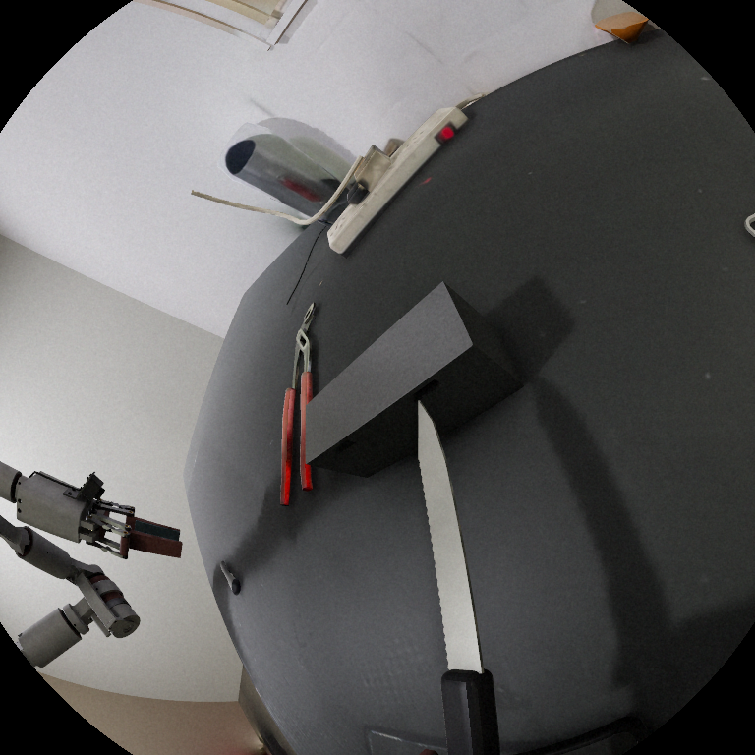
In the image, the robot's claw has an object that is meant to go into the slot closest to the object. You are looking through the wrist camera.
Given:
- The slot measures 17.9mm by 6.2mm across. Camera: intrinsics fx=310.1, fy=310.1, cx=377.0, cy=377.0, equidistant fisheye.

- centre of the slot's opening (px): [424, 392]
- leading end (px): [419, 400]
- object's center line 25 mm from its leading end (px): [429, 450]
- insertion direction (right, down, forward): [-0.12, -0.77, 0.63]
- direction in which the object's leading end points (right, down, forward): [-0.08, -0.74, 0.67]
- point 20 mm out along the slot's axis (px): [433, 429]
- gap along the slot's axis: 6.2 mm
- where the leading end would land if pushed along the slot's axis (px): [416, 389]
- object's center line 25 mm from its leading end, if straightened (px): [431, 451]

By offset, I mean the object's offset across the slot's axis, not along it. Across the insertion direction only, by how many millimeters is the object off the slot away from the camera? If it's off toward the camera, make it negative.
-3.7 mm

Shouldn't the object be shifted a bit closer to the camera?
No

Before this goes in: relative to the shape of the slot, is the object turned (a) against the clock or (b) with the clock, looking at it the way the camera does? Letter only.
a

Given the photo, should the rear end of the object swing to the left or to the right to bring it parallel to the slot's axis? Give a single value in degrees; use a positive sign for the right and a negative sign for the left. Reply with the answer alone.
1

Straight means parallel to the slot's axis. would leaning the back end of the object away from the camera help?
yes
